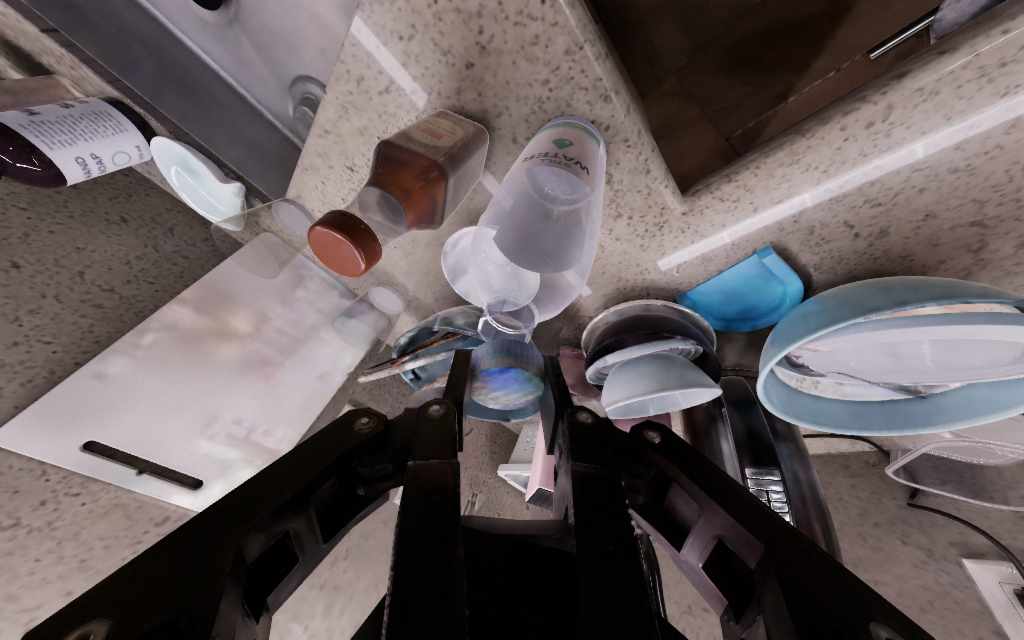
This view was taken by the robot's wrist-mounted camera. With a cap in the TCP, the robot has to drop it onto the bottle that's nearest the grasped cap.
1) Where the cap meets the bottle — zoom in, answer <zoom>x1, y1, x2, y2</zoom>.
<zoom>450, 280, 590, 420</zoom>
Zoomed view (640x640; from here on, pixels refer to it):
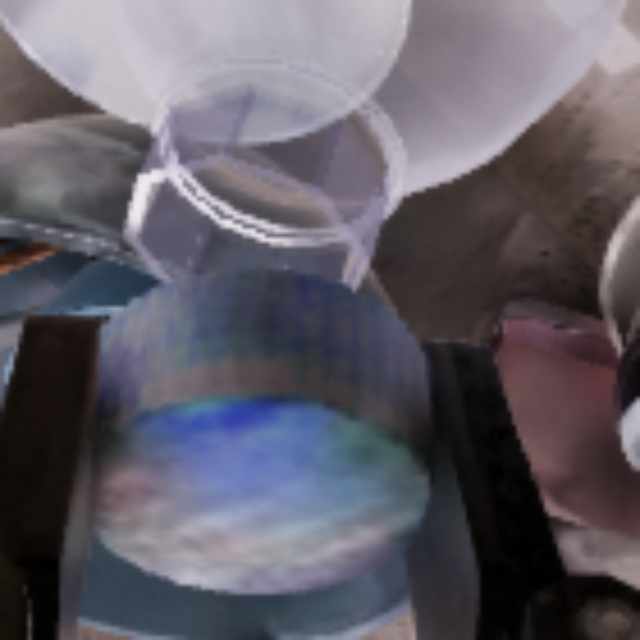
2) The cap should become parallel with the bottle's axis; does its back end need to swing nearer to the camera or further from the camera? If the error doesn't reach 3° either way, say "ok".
further
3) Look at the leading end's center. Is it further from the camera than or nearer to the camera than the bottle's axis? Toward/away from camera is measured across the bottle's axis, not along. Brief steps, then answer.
Leading end at [257, 380], bottle at [244, 247]
Gap along the axis ≈ 17.4 mm
Pushed straight on, it lands at [300, 248]
Its miss has a component of 17.0 px nearer to the camera
Scale that way ≈ 5.95 px/mm
Offset = 17.0 / 5.95 = 2.9 mm
So: nearer
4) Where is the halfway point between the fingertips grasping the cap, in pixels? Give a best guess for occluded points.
[253, 414]
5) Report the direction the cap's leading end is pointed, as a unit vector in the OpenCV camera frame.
[0.01, -0.69, 0.72]
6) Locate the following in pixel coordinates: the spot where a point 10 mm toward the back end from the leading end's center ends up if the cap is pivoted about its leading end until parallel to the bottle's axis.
[229, 467]
